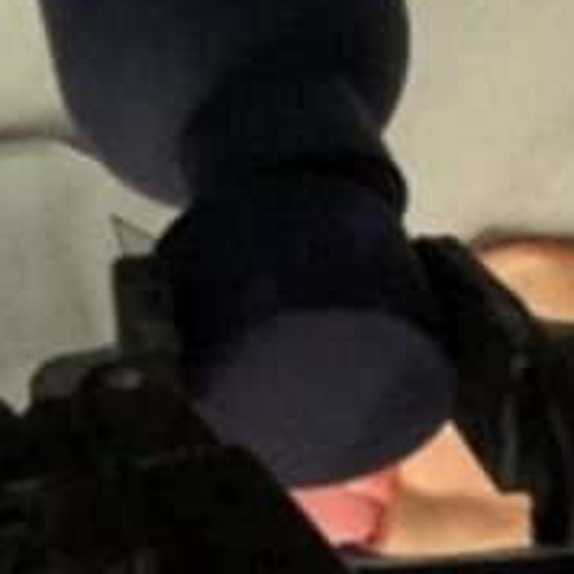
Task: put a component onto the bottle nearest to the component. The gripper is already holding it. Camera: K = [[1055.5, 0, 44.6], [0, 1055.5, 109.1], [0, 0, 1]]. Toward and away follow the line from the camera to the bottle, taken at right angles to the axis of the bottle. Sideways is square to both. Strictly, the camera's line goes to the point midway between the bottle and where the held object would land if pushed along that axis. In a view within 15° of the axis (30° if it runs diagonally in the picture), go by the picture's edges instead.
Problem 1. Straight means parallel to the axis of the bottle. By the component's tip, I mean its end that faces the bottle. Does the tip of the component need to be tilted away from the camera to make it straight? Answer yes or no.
no

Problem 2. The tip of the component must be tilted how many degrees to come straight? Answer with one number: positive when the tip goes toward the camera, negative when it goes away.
+7°

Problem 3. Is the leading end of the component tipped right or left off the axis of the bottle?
Right

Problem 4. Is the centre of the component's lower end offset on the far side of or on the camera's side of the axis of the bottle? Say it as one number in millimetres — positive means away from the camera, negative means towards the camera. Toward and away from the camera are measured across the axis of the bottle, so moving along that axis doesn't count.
-7

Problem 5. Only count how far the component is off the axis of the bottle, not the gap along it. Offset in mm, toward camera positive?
7 mm
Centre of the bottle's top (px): (305, 223)
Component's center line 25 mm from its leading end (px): (308, 396)
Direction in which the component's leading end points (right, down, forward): [-0.01, -0.61, 0.79]
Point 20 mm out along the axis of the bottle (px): (346, 316)
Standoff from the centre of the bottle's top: 12 mm
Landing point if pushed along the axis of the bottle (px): (254, 215)
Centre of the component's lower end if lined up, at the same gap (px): (328, 276)
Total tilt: 9°
